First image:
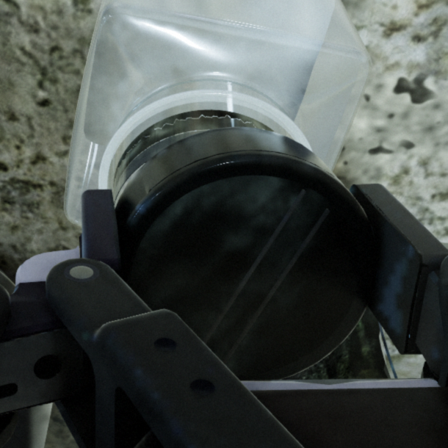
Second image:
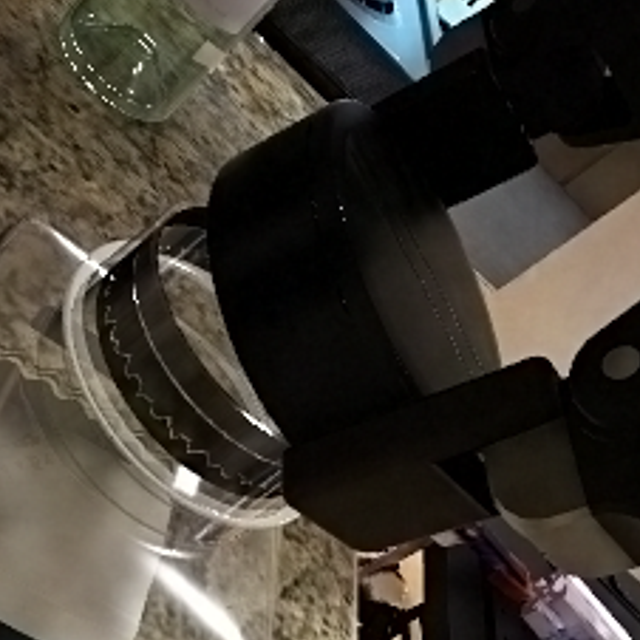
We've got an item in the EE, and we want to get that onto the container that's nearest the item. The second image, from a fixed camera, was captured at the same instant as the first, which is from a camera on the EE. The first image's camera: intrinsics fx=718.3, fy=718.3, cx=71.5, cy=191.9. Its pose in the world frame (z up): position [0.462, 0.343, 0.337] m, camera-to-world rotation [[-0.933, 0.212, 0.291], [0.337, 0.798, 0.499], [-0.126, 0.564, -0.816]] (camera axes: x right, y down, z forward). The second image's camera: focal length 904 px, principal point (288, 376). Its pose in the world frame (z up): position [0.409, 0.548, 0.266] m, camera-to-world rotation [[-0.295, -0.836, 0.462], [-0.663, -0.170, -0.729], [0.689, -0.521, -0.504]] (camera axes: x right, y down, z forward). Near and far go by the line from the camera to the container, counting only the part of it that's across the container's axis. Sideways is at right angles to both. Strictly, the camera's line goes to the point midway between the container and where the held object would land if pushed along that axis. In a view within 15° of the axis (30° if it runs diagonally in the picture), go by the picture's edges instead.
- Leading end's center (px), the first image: (227, 239)
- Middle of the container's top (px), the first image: (207, 225)
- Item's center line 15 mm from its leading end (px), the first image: (240, 270)
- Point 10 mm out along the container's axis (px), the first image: (208, 251)
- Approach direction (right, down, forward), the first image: [0.13, -0.56, 0.82]
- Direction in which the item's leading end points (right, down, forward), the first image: [0.02, -0.38, 0.92]
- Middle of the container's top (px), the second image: (273, 323)
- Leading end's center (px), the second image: (315, 321)
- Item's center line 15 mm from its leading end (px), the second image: (401, 284)
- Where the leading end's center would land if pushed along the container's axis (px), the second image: (282, 347)
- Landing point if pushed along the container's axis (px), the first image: (225, 220)

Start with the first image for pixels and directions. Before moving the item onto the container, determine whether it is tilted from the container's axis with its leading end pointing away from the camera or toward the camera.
Away

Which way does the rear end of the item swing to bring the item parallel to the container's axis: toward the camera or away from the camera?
Away

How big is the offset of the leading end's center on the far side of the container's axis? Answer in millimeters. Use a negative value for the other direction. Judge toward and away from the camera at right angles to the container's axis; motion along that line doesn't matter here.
-1

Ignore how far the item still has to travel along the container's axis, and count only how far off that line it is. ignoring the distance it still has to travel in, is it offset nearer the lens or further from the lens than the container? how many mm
nearer the lens, 1 mm

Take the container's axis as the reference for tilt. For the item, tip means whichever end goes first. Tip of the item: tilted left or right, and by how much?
Left by 8°
